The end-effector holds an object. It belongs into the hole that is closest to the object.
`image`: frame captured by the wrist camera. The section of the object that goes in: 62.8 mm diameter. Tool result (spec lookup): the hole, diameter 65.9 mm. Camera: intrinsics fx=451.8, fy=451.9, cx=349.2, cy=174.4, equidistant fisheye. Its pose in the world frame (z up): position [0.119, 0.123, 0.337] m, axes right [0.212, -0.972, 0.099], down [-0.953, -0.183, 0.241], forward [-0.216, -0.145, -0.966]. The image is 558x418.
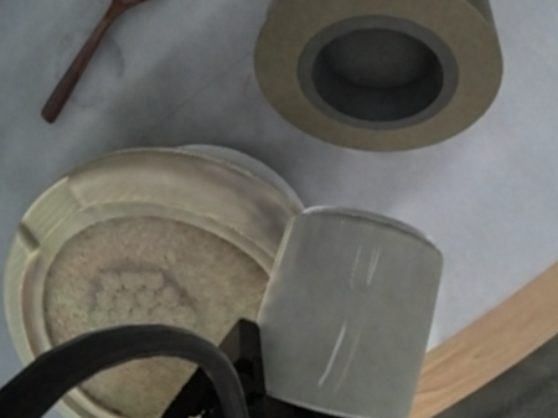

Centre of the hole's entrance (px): (377, 79)
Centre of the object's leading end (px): (368, 233)
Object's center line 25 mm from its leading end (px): (352, 294)
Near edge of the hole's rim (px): (380, 27)
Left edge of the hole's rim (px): (311, 76)
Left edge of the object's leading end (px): (301, 216)
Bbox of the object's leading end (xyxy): [301, 205, 437, 255]
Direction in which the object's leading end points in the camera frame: [0.25, -0.89, 0.37]
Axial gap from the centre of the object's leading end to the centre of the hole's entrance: 83 mm
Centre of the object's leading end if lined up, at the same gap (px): (368, 232)
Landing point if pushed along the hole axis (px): (377, 80)
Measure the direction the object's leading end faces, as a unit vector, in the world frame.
[0.82, -0.14, -0.55]
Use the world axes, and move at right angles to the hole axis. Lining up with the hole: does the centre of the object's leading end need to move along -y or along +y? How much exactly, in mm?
0 mm
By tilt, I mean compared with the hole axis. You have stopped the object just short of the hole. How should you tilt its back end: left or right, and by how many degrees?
Right, 10°
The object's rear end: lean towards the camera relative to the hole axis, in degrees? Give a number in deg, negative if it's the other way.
-10
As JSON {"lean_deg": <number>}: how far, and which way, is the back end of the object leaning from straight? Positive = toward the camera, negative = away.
{"lean_deg": -10}
